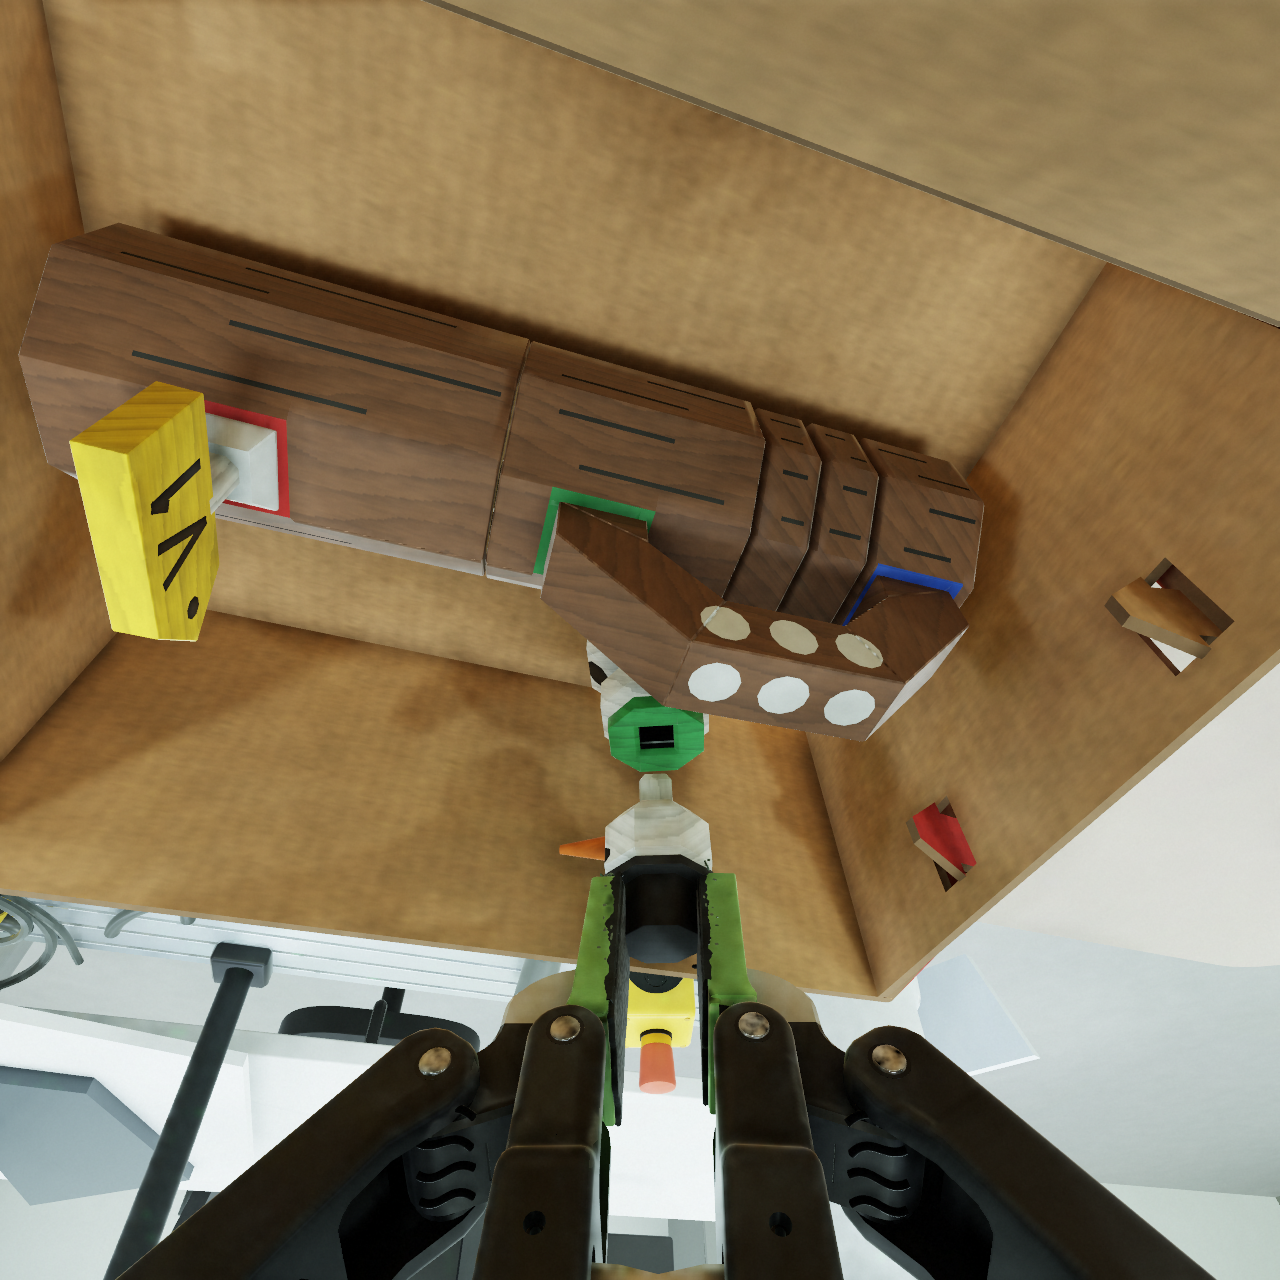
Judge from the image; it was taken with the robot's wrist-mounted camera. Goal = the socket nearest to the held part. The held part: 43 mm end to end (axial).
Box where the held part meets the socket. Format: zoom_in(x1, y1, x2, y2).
zoom_in(560, 680, 750, 870)
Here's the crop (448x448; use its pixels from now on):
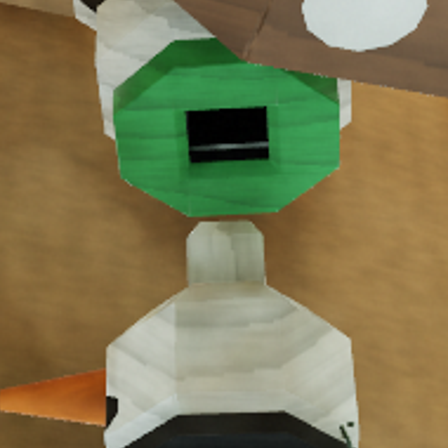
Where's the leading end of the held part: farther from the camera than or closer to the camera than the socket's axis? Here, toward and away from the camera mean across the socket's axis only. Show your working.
Leading end at [225, 235], socket at [228, 143]
Gap along the axis ≈ 9.8 mm
Pushed straight in, it lands at [222, 166]
Its miss has a component of 22.9 px farther from the camera
Scale that way ≈ 5.98 px/mm
Offset = 22.9 / 5.98 = 3.8 mm
=> farther
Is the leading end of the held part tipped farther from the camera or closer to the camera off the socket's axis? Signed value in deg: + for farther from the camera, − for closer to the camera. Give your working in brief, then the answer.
Leading end at [225, 235]
20 mm back along its center line: [230, 397]
If it were straight, that would be at [231, 395]
The difference has a component of 2.2 px farther from the camera
At about 5.83 px/mm, that's 2.2 / 5.83 = 0.4 mm
Its tail end leans asin(0.4 / 20) = 1° that way, so its leading end points closer to the camera
=> -1
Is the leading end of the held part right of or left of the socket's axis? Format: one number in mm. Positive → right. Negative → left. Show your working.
Leading end at [225, 235], socket at [228, 143]
Gap along the axis ≈ 9.8 mm
Pushed straight in, it lands at [222, 166]
Its miss has a component of 7.1 px left
Scale that way ≈ 8.9 px/mm
Offset = 7.1 / 8.9 = 0.8 mm
=> -0.8
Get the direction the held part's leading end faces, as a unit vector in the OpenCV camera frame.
[-0.01, -0.65, 0.76]
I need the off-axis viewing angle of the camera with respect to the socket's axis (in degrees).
48 degrees
